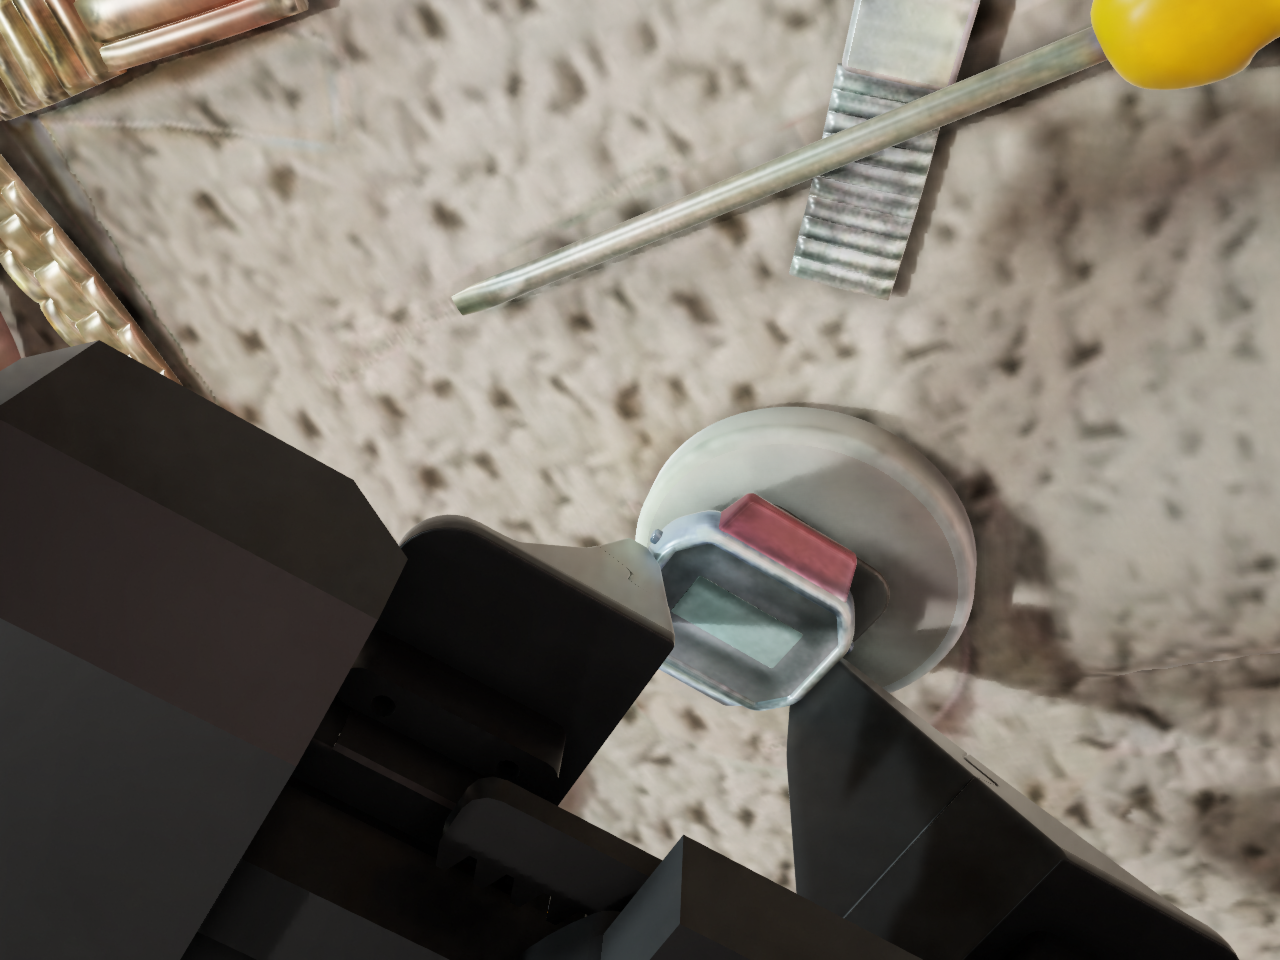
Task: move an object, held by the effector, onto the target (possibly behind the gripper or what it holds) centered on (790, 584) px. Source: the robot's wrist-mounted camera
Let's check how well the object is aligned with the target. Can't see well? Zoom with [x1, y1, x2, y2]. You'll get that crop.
[580, 280, 1030, 730]
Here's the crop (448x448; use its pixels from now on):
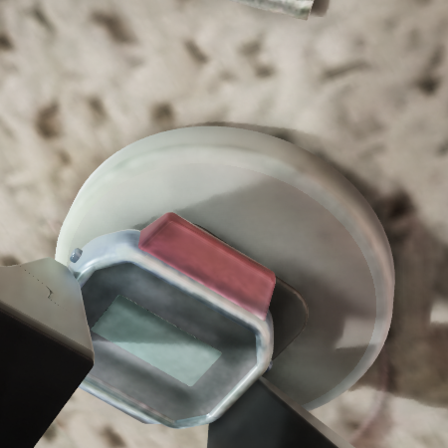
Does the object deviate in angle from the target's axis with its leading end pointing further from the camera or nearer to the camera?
Further
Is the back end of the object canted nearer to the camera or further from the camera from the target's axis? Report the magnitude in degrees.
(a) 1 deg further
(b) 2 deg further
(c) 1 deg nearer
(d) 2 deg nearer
d
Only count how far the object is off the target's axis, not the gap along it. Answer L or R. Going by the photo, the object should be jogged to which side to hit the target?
R
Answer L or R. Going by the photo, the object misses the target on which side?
L
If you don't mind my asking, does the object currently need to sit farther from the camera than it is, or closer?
closer
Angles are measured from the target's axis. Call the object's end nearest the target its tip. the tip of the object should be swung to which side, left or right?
right
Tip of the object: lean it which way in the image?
Right
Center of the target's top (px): [209, 302]
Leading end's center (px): [157, 317]
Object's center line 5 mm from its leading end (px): [154, 336]
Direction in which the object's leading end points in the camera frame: [0.15, -0.53, 0.83]
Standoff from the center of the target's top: 5.2 mm
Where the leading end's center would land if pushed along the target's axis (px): [163, 299]
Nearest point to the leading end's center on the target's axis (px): [204, 322]
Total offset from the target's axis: 7.8 mm
